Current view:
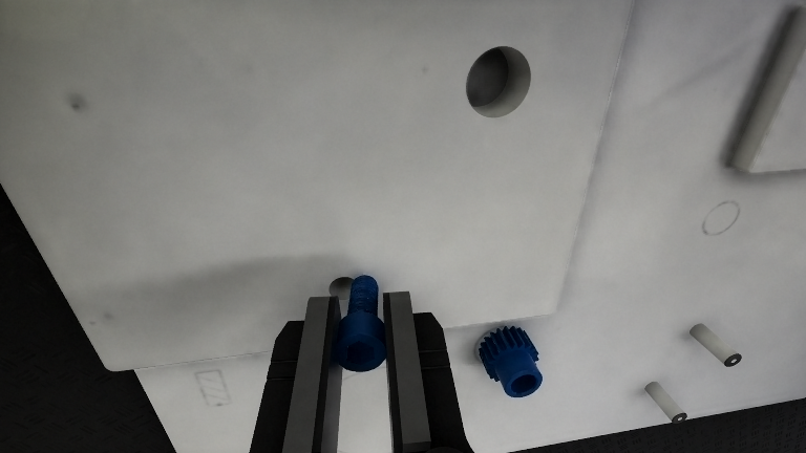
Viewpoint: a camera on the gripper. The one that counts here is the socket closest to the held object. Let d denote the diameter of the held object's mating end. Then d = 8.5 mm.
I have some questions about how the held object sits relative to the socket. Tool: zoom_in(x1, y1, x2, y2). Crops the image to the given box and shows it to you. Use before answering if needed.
zoom_in(290, 240, 430, 380)
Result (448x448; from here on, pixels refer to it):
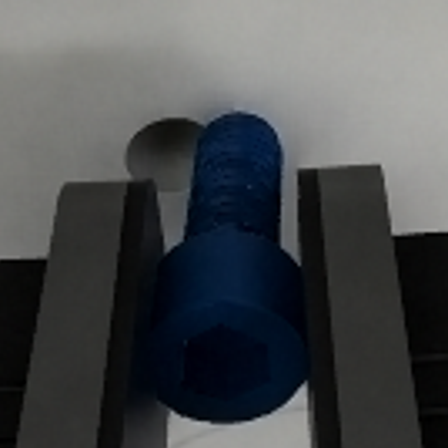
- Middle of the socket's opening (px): (173, 157)
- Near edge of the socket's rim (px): (168, 120)
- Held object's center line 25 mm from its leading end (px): (227, 339)
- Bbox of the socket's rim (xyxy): [126, 120, 219, 194]
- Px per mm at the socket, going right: 10.4
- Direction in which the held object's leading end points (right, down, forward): [-0.05, -0.45, 0.89]
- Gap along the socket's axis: 1 mm
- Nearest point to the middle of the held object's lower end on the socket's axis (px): (173, 167)
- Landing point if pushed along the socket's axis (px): (238, 139)
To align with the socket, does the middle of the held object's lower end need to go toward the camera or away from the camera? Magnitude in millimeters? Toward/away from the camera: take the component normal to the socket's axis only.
Away, 1 mm
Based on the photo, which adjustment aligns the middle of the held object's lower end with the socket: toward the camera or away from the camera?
Away
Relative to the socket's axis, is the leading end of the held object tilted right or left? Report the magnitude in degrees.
Right, 7°
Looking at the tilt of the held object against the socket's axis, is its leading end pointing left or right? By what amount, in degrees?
Right, 7°
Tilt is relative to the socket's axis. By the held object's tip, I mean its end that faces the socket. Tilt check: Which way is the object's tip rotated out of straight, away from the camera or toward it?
The tip is rotated 2° away from the camera.
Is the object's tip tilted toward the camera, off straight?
No.
